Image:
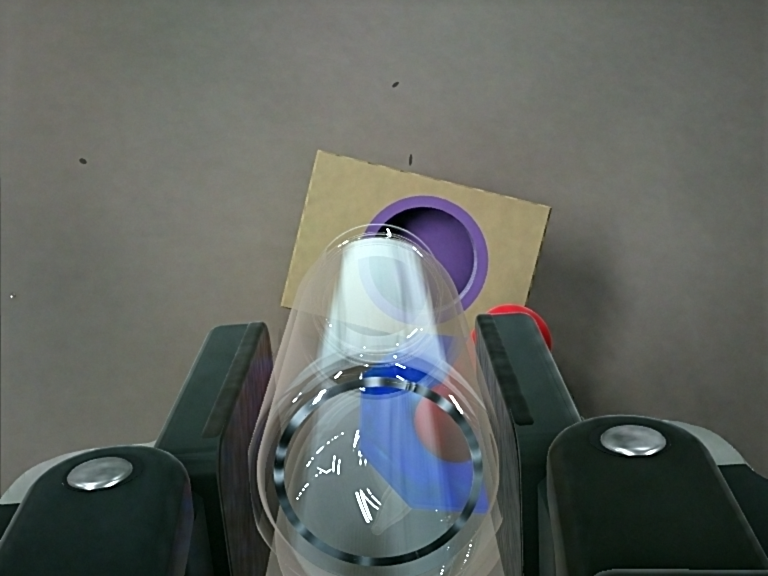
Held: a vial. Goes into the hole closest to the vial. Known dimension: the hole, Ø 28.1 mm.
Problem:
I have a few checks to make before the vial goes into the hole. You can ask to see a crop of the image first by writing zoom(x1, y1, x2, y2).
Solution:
zoom(120, 70, 560, 510)
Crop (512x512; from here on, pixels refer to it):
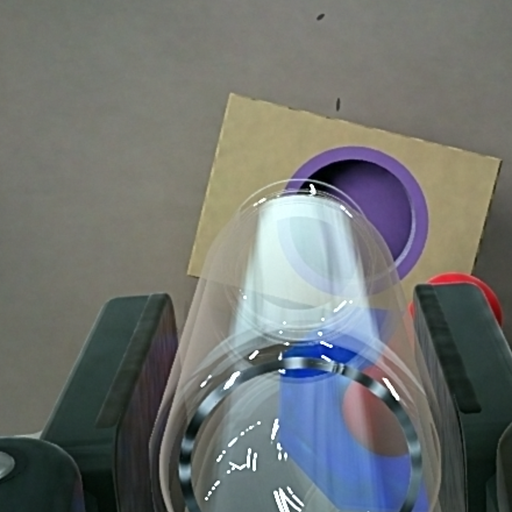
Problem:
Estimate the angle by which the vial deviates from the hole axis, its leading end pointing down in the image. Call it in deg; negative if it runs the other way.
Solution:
-12.1
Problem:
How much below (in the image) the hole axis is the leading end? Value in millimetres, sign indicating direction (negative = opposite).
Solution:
+2
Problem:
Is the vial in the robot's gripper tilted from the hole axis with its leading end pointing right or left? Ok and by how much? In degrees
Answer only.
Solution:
Left, 3.3 degrees
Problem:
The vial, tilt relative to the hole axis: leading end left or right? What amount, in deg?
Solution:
Left, 3.3 degrees
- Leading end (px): (298, 251)
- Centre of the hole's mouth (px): (352, 222)
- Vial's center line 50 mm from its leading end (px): (299, 379)
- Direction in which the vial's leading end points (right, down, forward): [-0.01, -0.27, 0.96]
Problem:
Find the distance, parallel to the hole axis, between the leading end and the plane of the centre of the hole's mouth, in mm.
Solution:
Unclear when looking along the axis: roughly 58 to 82 mm. A side view would help.
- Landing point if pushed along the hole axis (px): (317, 231)
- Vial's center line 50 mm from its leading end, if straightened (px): (271, 282)
